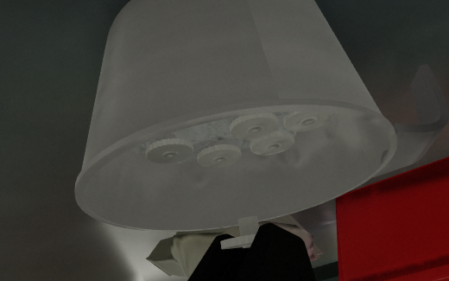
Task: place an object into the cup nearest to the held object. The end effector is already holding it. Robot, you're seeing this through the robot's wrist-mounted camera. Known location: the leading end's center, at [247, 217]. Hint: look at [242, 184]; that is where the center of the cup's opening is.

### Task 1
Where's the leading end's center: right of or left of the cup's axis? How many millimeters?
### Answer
0.2 mm left
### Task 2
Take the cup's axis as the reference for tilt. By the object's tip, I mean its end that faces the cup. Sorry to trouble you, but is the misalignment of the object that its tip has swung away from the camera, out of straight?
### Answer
No
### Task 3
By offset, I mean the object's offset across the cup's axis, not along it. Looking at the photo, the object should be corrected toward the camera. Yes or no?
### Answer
No
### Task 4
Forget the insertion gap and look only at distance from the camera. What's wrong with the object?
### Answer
Too close to the camera.
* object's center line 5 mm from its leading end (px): [250, 236]
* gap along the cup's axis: 12.7 mm
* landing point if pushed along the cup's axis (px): [239, 173]
